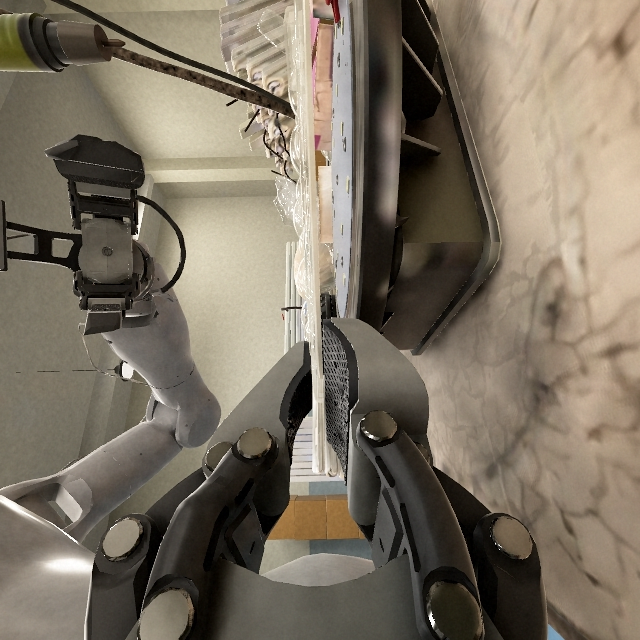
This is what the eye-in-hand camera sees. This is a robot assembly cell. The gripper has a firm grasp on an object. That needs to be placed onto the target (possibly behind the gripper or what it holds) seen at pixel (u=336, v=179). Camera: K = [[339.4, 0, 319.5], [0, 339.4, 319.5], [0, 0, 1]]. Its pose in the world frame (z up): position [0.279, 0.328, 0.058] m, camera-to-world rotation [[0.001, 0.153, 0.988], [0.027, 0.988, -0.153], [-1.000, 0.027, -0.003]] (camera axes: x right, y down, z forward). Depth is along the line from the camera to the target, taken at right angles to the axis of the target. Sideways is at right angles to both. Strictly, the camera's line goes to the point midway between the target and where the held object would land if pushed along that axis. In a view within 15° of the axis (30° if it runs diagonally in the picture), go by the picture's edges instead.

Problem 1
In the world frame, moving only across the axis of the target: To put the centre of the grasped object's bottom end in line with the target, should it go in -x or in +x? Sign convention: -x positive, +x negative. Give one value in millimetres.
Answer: -3.7
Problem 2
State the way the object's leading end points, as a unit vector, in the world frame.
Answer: [-0.01, -0.01, -1.00]
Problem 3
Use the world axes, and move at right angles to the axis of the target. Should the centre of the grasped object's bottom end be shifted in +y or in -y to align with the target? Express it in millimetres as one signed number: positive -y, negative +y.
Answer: +20.1
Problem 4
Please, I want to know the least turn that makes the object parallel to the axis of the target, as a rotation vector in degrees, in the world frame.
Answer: [0, 0, 0]
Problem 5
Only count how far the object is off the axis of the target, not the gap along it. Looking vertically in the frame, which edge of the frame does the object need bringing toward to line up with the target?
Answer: The top edge
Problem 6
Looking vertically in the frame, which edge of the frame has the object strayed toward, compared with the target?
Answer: The bottom edge
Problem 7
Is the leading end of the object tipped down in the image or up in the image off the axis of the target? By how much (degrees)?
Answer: 1° up
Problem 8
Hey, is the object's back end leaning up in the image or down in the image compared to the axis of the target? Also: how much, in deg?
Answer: 1° down
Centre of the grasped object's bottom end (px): (317, 211)
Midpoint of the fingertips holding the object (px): (318, 344)
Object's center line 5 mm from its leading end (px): (307, 211)
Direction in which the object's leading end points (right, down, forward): [1.00, -0.04, 0.00]
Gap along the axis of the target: 11.4 mm
